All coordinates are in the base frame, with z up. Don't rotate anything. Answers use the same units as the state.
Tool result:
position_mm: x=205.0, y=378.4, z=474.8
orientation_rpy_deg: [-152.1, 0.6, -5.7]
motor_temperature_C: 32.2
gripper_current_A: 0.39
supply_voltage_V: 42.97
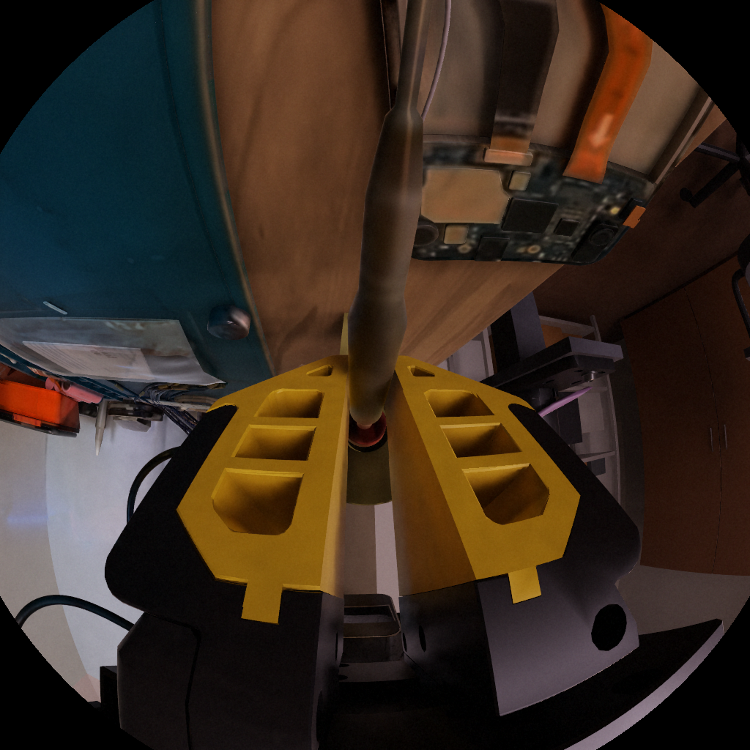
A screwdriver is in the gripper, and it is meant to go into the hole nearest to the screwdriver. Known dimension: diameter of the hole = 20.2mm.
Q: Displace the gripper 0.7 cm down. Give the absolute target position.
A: x=205.0, y=378.4, z=467.8
